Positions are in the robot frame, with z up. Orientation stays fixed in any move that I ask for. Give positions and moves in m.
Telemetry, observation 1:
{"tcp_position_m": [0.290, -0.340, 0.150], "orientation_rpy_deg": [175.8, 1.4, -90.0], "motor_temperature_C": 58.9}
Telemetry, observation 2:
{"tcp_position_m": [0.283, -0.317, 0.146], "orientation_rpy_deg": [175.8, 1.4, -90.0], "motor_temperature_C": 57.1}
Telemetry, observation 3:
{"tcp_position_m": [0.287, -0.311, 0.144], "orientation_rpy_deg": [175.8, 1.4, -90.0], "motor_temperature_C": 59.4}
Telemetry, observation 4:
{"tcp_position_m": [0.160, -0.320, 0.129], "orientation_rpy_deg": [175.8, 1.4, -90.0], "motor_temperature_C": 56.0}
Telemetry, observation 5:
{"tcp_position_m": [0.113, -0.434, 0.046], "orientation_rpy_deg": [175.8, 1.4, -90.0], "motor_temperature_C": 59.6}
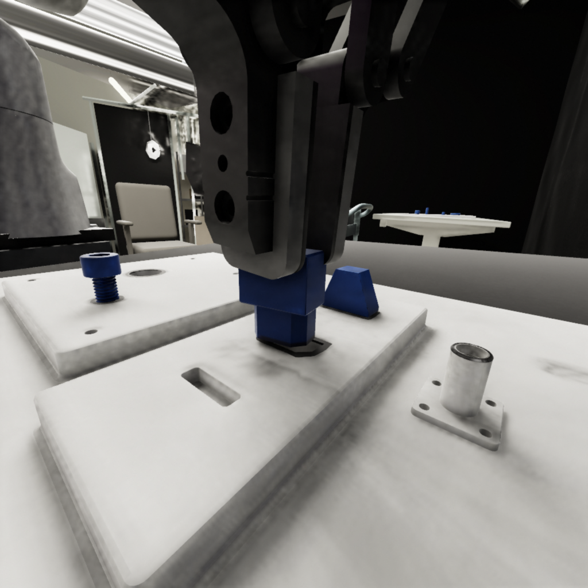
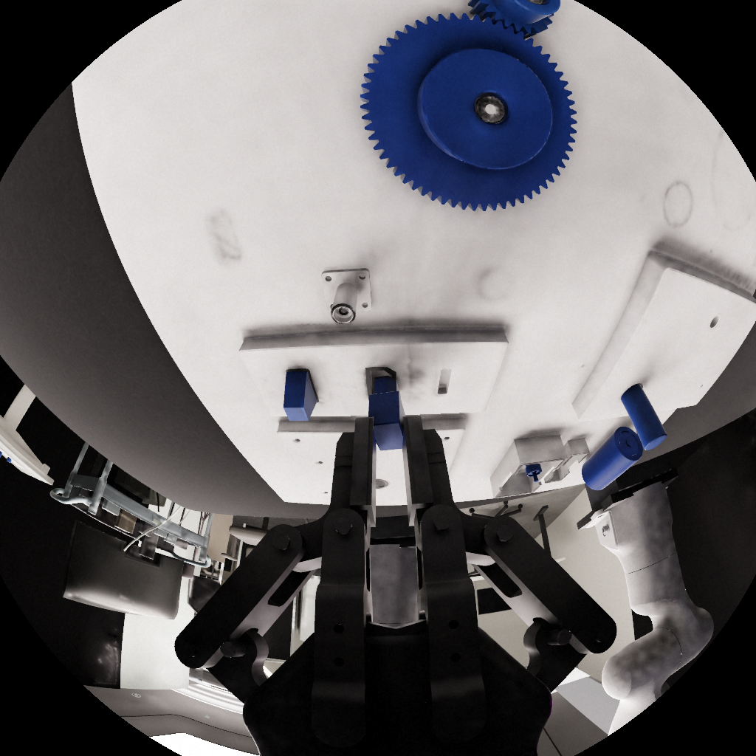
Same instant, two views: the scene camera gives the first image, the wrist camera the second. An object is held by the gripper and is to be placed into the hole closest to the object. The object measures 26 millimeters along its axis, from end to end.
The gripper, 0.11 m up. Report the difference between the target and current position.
[0.000, 0.000, 0.110]
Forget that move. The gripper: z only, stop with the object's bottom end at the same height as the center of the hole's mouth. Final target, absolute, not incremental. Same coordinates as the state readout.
[0.113, -0.434, 0.044]
